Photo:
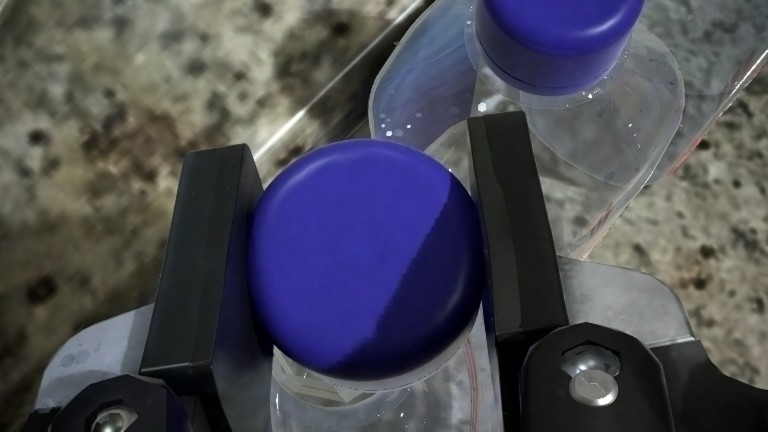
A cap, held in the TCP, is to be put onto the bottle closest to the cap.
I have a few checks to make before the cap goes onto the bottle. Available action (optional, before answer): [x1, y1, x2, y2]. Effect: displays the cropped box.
[110, 32, 510, 432]
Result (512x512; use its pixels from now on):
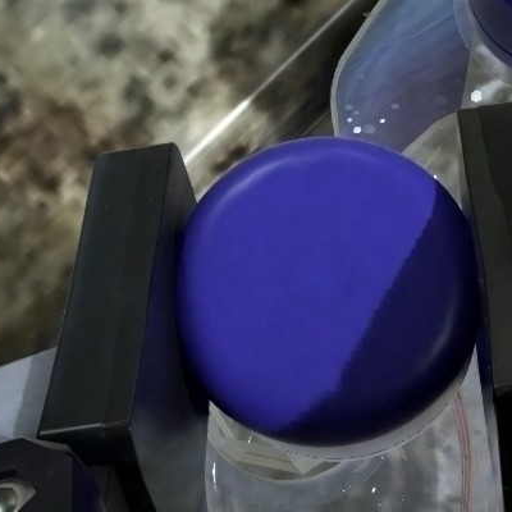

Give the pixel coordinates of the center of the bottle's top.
[276, 366]

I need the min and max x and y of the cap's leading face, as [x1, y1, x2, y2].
[201, 191, 475, 462]

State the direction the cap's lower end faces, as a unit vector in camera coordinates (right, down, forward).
[0.06, 0.27, 0.96]

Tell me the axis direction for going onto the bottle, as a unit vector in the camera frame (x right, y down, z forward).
[0.03, 0.28, 0.96]

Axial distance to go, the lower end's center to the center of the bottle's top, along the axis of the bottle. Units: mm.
Hard to tell from nearly end-on: probably 18 to 34 mm. A side view would help.

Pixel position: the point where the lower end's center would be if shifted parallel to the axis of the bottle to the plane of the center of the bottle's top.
[345, 356]

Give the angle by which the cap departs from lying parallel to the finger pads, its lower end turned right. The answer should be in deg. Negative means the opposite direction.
-1

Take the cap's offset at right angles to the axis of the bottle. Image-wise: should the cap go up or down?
Down

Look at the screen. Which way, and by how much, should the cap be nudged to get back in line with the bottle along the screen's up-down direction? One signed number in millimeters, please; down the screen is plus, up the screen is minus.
+1.1 mm

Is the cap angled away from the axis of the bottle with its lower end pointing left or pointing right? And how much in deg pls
right, 2°

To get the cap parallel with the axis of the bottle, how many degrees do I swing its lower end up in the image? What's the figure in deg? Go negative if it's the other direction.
-1
